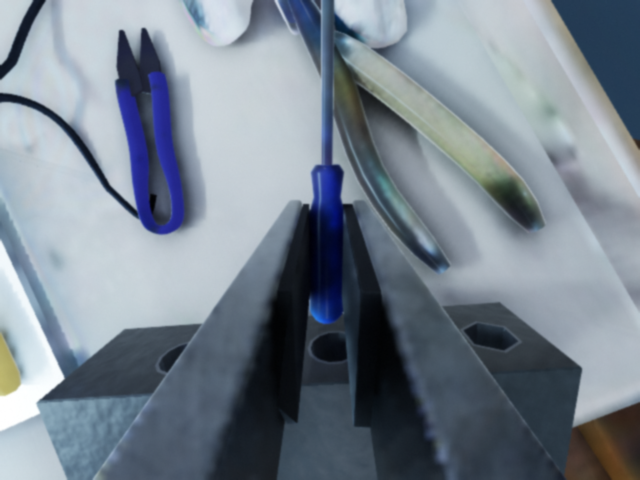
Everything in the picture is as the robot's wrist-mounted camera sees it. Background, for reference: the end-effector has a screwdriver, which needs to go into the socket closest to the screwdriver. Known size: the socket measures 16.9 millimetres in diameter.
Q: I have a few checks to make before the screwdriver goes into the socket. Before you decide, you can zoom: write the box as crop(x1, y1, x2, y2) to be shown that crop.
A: crop(200, 190, 440, 430)
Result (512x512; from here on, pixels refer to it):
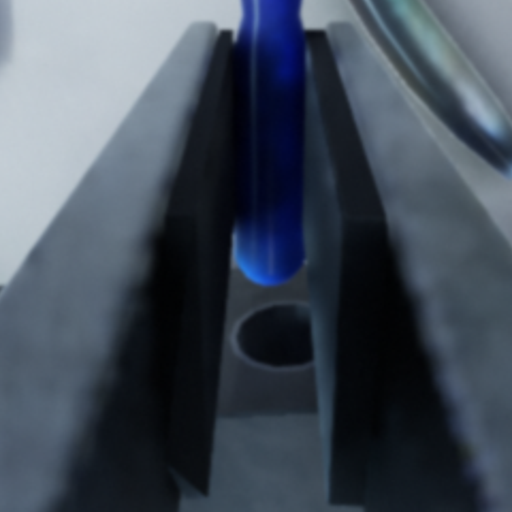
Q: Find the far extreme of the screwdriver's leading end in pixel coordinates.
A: [269, 253]
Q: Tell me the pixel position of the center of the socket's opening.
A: [286, 332]
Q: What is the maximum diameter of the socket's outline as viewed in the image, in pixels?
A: 102
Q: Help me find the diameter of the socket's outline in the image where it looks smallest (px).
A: 62
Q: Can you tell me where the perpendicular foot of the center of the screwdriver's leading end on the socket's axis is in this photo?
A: [281, 267]
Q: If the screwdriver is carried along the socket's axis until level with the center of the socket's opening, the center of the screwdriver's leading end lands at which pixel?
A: [276, 335]
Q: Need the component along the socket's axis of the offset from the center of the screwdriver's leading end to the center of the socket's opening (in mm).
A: 11.9
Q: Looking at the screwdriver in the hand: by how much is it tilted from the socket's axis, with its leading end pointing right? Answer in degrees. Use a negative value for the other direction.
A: -5
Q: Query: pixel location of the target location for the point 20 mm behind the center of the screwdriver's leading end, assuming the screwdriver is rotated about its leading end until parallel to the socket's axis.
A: [259, 151]
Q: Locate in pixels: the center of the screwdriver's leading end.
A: [270, 270]
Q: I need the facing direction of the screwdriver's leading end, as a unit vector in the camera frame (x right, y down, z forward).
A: [0.00, 0.94, 0.33]
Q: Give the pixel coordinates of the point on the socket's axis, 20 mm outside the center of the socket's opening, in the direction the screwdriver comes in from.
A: [277, 221]
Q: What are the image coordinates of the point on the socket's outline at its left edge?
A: [235, 337]
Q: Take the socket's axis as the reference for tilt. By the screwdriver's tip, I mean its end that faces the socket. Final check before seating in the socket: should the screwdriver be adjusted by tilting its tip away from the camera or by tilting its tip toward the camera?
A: It should be adjusted by tilting its tip 5° toward the camera.
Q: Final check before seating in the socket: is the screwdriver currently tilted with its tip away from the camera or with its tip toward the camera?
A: It is tilted with its tip 5° away from the camera.
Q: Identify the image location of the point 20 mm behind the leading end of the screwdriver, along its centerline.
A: [270, 154]
